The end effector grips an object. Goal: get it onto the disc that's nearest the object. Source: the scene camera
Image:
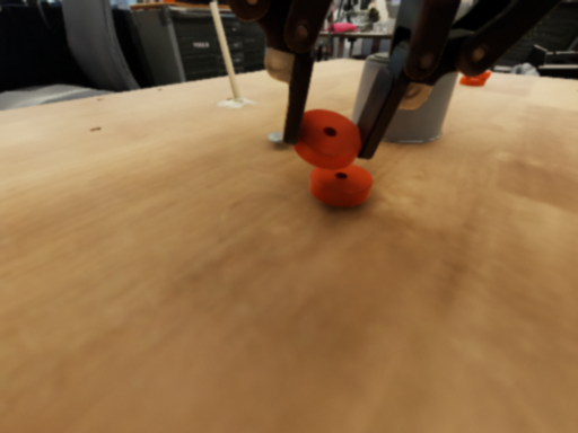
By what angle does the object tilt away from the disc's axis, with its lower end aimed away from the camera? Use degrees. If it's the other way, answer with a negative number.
16

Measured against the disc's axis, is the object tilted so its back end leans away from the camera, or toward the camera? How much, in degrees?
16 deg toward

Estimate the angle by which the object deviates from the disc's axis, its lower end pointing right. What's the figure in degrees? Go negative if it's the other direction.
-14

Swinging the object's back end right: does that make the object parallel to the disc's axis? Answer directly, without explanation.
no
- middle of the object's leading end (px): x=323, y=146
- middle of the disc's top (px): x=341, y=175
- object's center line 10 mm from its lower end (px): x=329, y=131
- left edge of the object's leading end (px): x=291, y=136
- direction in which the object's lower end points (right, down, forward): [-0.19, 0.52, 0.83]
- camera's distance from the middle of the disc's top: 14.4 cm
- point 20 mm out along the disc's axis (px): x=346, y=142
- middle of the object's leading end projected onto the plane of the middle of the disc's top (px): x=321, y=174
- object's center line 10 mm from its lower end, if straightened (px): x=325, y=127
